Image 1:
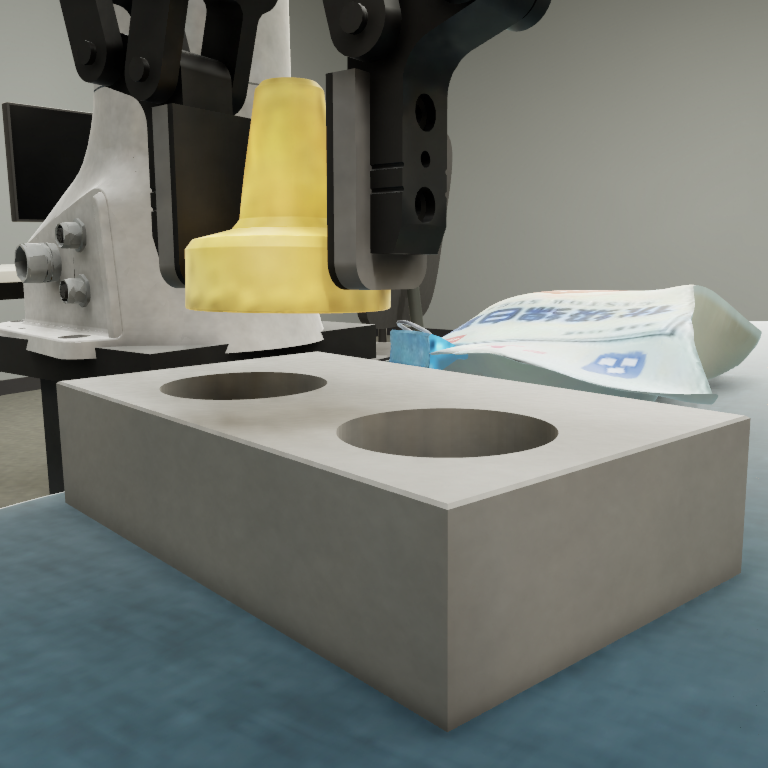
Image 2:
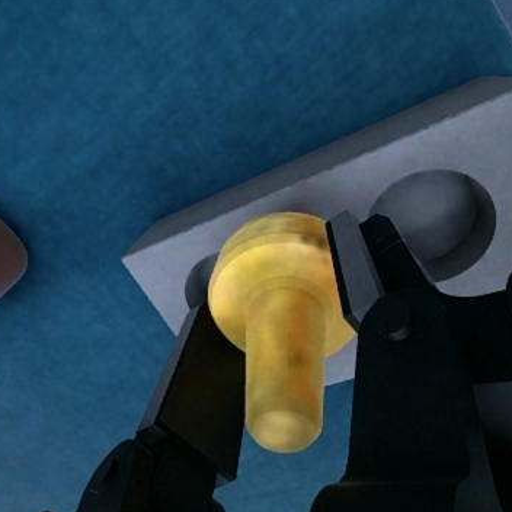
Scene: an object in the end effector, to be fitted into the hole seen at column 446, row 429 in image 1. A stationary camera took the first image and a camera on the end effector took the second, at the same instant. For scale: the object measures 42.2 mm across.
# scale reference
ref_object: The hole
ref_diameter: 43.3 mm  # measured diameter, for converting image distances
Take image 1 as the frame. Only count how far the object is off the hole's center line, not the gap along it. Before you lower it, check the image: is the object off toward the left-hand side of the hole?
Yes

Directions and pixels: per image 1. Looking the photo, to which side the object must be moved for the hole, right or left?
Right

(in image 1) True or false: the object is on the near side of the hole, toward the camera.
False
